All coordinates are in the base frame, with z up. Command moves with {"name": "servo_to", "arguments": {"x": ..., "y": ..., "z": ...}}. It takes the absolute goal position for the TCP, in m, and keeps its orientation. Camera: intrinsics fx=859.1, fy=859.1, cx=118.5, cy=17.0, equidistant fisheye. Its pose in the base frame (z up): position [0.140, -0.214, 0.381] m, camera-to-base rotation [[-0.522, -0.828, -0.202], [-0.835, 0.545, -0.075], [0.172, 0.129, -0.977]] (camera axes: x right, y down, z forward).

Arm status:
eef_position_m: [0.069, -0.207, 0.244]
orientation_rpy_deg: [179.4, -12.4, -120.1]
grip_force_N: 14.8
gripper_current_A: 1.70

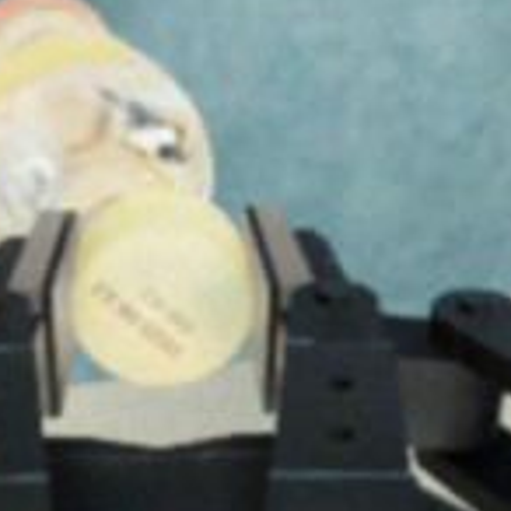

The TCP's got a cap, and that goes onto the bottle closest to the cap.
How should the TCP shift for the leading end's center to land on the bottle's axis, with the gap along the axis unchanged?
{"name": "servo_to", "arguments": {"x": 0.066, "y": -0.202, "z": 0.244}}

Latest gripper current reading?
1.70 A
